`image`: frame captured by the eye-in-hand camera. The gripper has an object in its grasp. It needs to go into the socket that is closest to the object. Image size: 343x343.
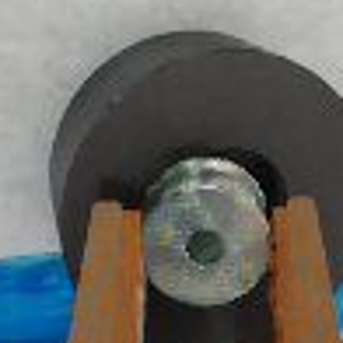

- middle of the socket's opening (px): [227, 210]
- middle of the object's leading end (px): [205, 213]
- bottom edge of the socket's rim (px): [228, 272]
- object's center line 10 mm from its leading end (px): [205, 245]
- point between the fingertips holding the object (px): [205, 224]
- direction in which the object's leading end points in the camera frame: [-0.04, -0.25, 0.97]
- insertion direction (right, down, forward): [-0.31, -0.12, 0.94]
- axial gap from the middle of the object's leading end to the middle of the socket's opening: 0.0176 m
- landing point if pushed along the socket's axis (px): [180, 180]
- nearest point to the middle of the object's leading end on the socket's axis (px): [258, 246]
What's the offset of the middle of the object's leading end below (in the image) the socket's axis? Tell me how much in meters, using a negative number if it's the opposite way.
-0.0071
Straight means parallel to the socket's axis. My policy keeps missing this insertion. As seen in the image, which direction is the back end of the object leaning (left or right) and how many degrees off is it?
Left, 16 degrees
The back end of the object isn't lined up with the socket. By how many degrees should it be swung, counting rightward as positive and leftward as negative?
+16°
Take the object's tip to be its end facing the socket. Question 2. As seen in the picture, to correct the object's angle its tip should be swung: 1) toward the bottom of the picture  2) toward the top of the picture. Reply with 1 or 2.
1
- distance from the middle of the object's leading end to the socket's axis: 0.0119 m
